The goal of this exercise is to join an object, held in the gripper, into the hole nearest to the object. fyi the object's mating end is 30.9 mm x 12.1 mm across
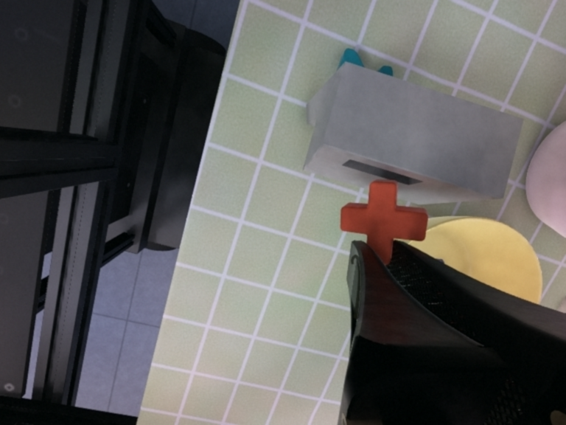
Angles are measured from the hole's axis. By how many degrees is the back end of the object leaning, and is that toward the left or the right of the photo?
11°, toward the right.
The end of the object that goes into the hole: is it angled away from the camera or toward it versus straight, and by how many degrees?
Toward the camera, 18°
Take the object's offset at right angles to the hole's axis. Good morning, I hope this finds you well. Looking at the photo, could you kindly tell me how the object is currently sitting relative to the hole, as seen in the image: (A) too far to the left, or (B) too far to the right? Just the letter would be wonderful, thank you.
B
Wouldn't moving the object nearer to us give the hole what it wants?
No
